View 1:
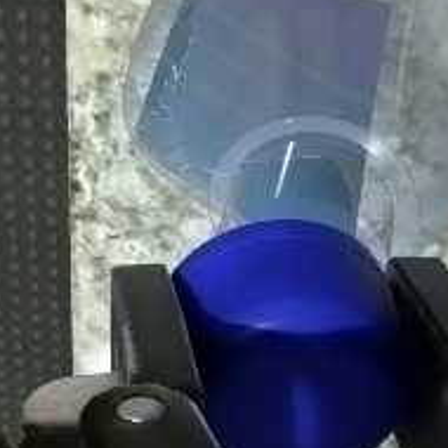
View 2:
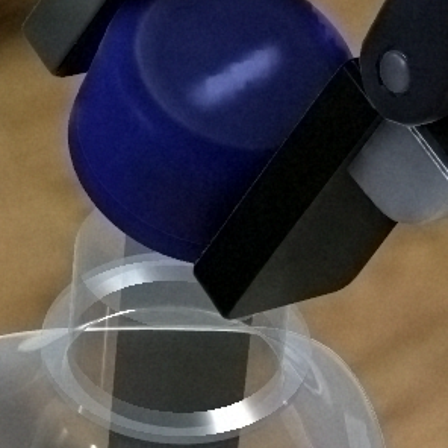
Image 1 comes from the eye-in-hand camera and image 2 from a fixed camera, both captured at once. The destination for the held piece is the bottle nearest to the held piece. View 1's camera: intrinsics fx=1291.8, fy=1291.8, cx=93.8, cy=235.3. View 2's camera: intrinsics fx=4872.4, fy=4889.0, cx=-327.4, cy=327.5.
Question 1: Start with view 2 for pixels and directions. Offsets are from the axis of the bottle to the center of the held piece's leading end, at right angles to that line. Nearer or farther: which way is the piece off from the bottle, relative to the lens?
Farther
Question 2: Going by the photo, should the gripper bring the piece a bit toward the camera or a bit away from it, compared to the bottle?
A bit toward the camera, 3.4 mm.
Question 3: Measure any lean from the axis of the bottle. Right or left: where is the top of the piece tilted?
right
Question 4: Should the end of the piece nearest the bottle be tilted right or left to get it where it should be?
right
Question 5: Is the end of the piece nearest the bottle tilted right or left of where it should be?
left
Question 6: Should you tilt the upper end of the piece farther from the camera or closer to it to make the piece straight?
farther
